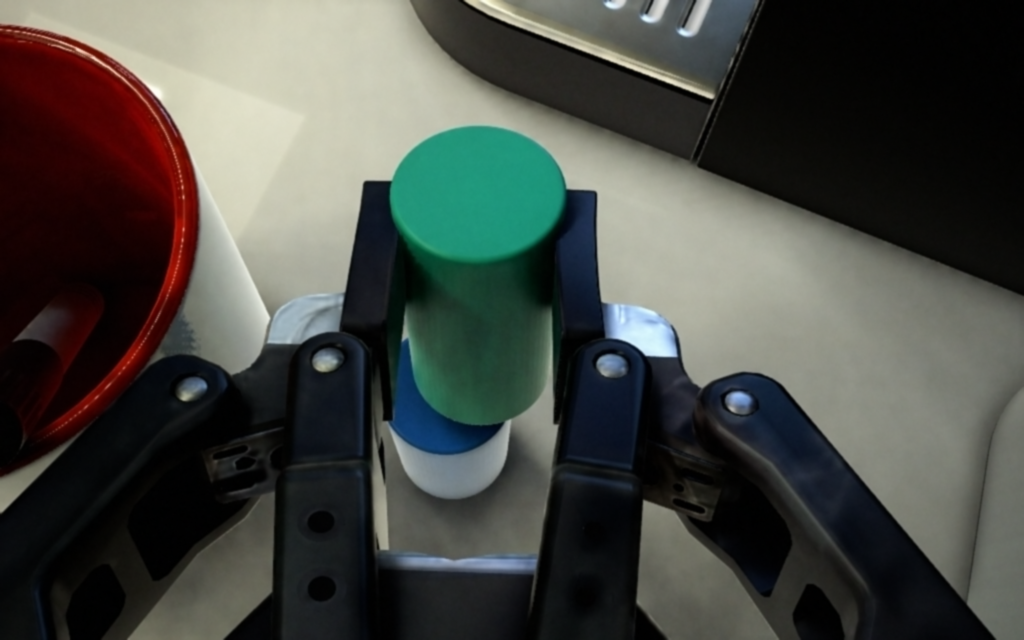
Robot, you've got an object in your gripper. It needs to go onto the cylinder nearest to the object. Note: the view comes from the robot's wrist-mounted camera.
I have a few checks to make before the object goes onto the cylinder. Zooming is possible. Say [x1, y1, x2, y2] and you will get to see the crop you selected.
[270, 70, 720, 520]
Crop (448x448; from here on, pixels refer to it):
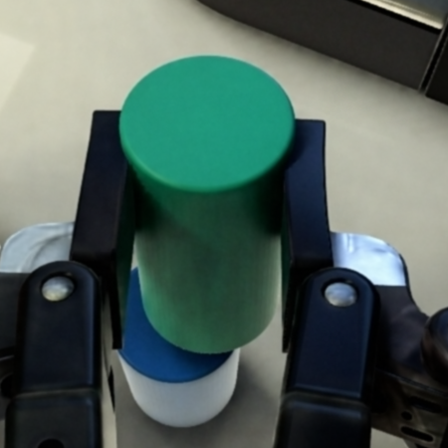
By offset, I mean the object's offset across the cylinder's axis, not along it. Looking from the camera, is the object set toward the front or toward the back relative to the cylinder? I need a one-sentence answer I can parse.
It is set toward the back.
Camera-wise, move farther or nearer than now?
Nearer
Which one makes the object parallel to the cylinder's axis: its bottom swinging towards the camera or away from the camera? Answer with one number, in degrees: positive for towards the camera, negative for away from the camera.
-13
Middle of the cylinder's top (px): x=176, y=316
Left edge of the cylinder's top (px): x=108, y=321
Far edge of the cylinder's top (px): x=171, y=252
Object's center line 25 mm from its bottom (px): x=209, y=230
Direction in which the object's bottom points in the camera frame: [-0.01, 0.53, 0.85]
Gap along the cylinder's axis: 5.9 mm
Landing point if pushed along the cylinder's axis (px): x=210, y=301
